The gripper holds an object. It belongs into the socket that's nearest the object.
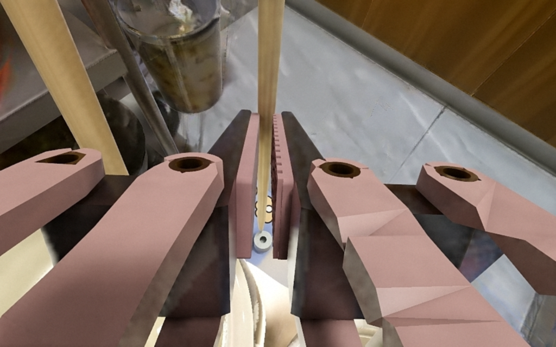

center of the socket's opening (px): (263, 239)
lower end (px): (260, 228)
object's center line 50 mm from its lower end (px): (262, 205)
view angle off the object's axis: 17°
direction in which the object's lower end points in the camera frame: [-0.07, 0.47, 0.88]
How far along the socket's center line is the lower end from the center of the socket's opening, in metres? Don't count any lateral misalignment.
Can't tell exactly when looking along the axis: probably 0.000 to 0.016 m. A side view would settle it.
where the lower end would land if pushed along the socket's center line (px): (260, 230)
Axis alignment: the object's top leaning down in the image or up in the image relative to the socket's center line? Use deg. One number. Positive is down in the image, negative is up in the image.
-2
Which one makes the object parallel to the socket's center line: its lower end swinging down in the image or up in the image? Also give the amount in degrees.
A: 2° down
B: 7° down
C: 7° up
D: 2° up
D
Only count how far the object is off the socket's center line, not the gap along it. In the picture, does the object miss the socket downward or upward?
It misses upward in the picture.
